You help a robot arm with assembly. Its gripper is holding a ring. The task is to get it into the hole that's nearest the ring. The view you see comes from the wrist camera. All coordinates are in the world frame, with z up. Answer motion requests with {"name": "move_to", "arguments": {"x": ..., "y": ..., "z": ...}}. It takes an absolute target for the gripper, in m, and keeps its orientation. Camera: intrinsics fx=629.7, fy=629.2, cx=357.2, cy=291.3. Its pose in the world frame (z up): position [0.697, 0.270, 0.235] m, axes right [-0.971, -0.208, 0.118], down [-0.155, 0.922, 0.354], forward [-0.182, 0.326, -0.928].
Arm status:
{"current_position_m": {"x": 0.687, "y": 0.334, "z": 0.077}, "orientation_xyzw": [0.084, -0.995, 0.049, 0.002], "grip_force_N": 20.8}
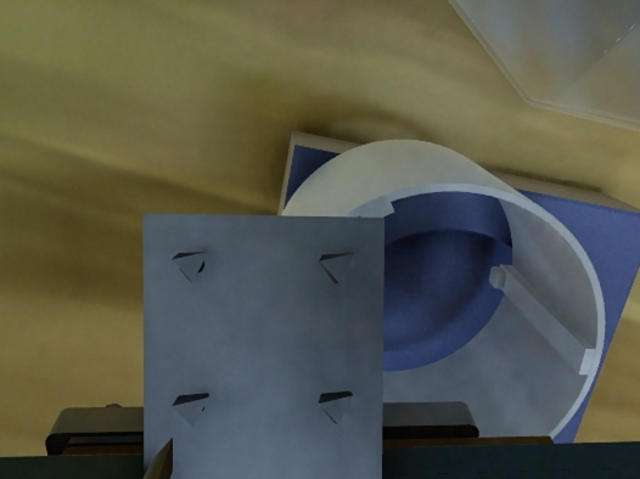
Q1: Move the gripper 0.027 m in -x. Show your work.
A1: Now at {"x": 0.687, "y": 0.334, "z": 0.077}
Move by {"x": -0.027, "y": 0.000, "z": 0.000}
x: 0.687 - 0.027 = 0.660
y: 0.334 + 0.000 = 0.334
z: 0.077 + 0.000 = 0.077
=> {"name": "move_to", "arguments": {"x": 0.660, "y": 0.334, "z": 0.077}}
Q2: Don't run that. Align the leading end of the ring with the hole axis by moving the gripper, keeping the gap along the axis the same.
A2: {"name": "move_to", "arguments": {"x": 0.665, "y": 0.361, "z": 0.077}}
